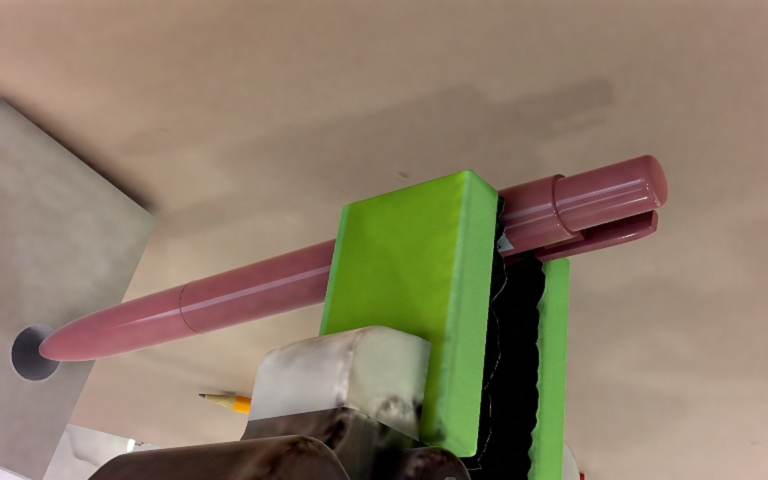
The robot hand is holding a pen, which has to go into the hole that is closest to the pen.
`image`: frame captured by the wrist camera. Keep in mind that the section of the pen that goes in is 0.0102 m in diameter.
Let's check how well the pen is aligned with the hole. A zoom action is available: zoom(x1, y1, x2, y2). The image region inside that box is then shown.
zoom(0, 220, 230, 450)
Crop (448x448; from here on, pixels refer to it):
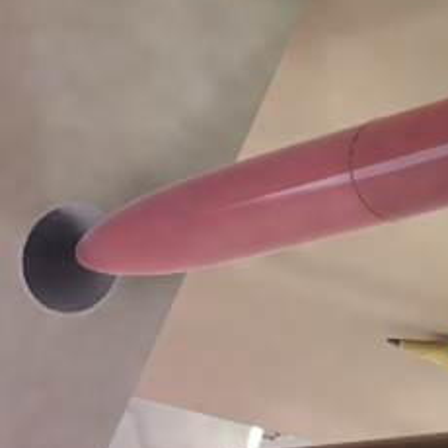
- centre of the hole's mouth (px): (72,259)
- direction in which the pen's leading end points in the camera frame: [-0.78, 0.23, 0.59]
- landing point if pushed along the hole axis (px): (59,254)
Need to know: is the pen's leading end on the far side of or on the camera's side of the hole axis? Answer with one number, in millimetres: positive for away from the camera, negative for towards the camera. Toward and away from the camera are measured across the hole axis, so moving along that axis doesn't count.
-1.7
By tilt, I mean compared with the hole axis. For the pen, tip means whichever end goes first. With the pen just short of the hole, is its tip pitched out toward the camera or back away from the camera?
Back away from the camera
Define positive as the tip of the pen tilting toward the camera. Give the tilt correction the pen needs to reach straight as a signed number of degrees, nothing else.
3
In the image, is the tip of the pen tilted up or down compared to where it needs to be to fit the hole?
down
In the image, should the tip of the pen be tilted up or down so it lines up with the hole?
up
